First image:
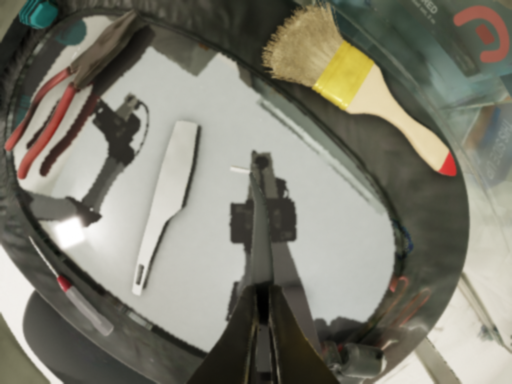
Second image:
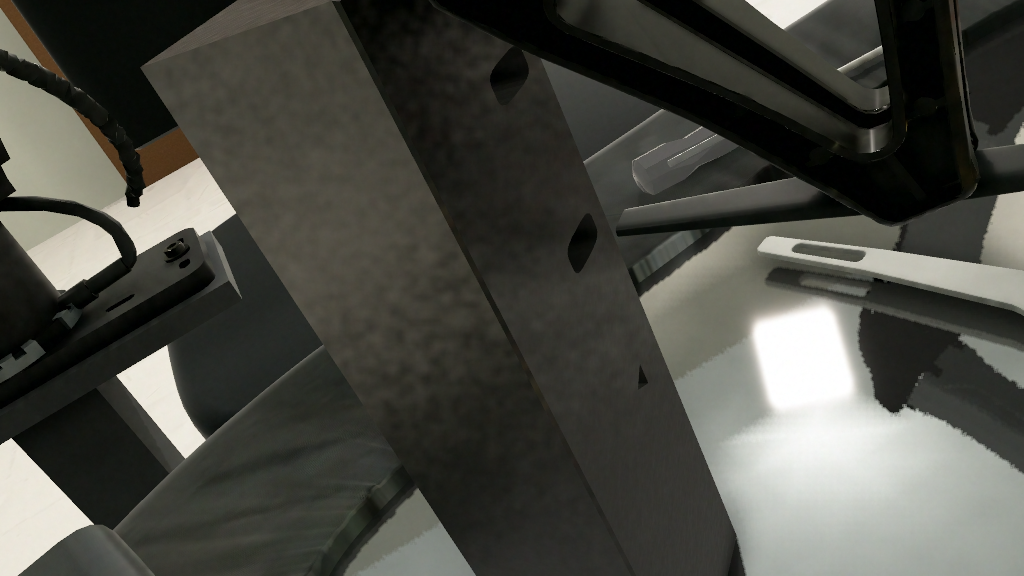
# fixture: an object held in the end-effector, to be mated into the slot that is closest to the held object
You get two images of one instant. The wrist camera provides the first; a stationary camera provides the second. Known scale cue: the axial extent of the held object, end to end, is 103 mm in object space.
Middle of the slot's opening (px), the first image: (271, 376)
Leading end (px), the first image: (264, 370)
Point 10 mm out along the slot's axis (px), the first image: (272, 365)
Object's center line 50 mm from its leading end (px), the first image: (262, 295)
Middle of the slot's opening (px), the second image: (582, 242)
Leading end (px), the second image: (621, 222)
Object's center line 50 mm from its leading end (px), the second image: (931, 179)
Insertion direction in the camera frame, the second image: [-0.85, 0.09, 0.52]
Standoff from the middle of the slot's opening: 6.4 mm
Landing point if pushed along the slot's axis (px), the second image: (589, 227)
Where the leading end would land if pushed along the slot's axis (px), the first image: (264, 377)
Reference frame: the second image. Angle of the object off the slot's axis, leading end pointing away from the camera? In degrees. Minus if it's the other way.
-1
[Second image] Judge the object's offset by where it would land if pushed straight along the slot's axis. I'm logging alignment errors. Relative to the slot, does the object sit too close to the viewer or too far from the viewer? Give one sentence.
It sits too far from the viewer.
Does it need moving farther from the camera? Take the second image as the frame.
No.
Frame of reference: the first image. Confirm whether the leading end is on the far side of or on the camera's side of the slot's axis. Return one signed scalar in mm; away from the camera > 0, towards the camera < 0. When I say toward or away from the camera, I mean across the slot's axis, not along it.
-0.5
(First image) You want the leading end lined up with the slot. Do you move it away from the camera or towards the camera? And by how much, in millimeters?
Away, 0.5 mm
